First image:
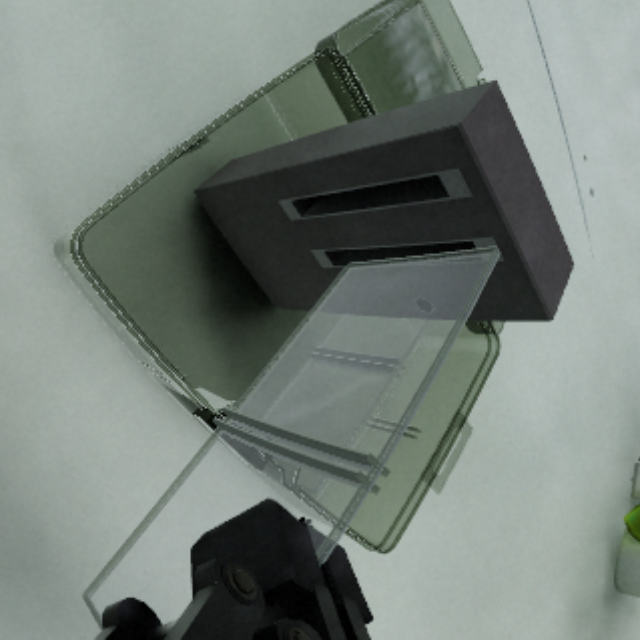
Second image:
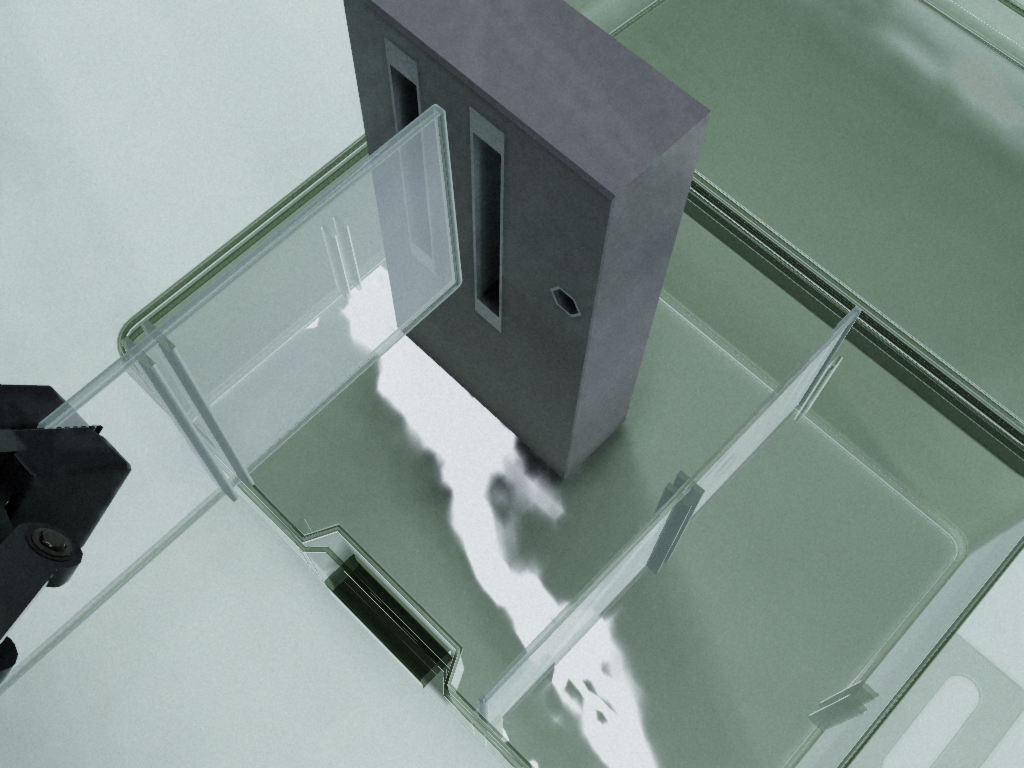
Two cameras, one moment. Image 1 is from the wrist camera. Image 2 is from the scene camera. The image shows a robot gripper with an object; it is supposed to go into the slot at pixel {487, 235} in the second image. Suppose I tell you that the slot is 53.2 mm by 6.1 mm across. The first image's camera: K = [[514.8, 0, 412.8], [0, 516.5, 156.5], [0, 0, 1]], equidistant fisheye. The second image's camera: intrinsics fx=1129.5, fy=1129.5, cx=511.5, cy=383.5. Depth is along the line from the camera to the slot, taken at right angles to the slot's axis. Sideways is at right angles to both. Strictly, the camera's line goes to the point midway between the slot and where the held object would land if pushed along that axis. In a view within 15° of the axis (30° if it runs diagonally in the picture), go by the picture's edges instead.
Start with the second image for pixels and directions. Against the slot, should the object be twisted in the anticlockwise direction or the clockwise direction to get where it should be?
clockwise
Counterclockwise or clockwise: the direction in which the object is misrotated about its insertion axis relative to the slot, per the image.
counterclockwise
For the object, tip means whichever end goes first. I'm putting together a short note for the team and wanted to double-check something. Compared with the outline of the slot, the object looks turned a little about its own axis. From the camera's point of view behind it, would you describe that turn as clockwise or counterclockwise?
Counterclockwise
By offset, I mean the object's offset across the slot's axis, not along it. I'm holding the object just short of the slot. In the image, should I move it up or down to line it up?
down
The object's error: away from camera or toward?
Toward the camera.
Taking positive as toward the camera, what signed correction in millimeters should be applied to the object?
-10 mm
